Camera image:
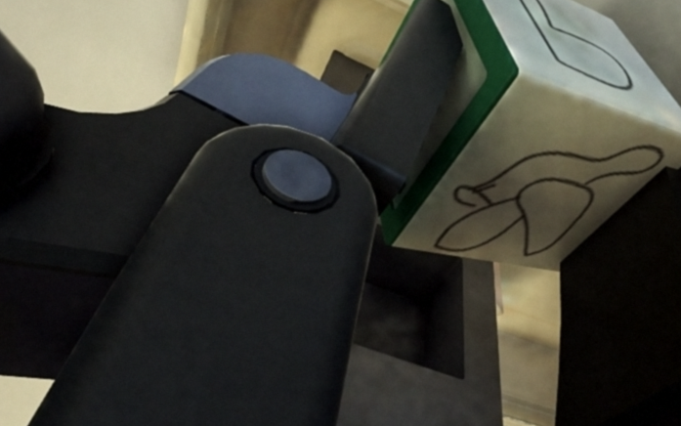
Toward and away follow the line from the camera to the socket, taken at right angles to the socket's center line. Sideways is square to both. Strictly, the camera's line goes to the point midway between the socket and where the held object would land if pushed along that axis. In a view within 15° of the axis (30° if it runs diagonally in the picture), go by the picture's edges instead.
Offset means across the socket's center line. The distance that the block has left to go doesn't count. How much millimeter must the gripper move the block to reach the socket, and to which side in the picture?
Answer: 0.7 mm to the left

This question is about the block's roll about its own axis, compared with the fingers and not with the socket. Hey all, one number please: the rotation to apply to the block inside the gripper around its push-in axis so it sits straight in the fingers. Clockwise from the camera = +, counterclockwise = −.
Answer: 26°

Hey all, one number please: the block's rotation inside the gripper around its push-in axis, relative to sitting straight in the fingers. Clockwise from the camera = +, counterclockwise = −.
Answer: -26°

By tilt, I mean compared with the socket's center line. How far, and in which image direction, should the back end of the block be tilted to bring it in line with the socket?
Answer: 2° to the left

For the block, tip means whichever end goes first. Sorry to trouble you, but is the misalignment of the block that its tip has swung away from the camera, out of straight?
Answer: Yes

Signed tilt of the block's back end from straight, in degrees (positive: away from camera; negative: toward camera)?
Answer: -2°

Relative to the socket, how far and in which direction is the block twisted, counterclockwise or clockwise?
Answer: It's twisted 18° counterclockwise.

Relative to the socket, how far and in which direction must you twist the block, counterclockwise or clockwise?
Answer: Twist it 18° clockwise.

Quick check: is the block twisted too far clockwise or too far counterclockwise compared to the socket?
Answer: counterclockwise
